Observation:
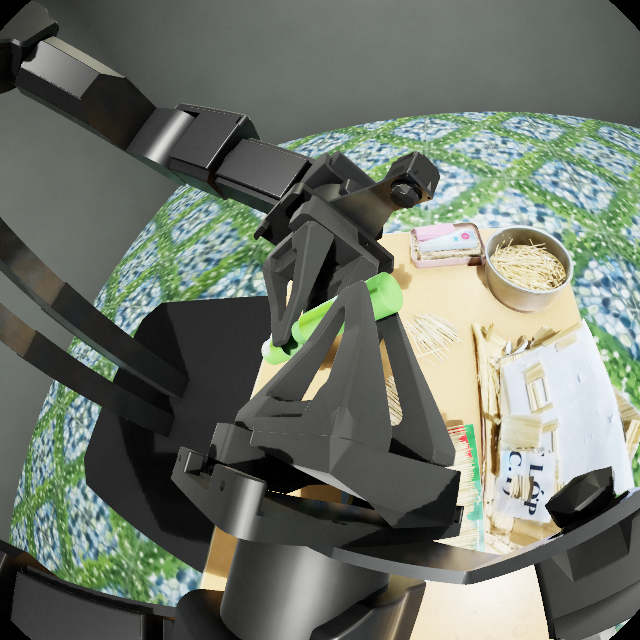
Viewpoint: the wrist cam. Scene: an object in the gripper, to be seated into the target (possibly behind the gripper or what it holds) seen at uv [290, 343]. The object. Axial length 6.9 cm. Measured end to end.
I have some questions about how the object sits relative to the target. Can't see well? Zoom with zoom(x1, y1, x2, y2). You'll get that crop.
zoom(240, 290, 340, 390)
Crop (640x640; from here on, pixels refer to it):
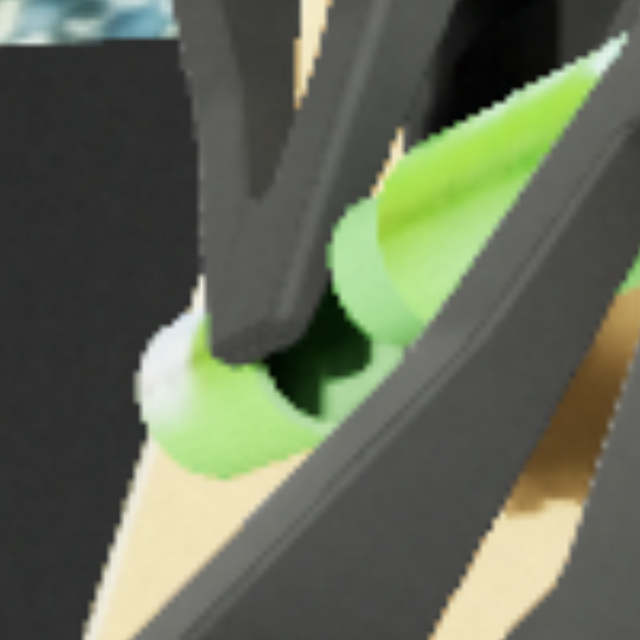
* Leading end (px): (395,272)
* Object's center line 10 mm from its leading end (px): (459,242)
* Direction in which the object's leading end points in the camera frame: [-0.63, 0.30, 0.72]
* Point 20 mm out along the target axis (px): (438,293)
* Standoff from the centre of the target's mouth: 1.81 cm
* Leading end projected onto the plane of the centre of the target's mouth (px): (295,321)
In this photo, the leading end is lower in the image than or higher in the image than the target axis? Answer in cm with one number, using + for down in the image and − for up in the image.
-0.35
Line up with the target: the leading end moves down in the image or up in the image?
Down
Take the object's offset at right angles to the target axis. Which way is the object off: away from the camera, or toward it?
toward
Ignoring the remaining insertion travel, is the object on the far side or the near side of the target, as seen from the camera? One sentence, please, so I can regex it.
It is on the near side.
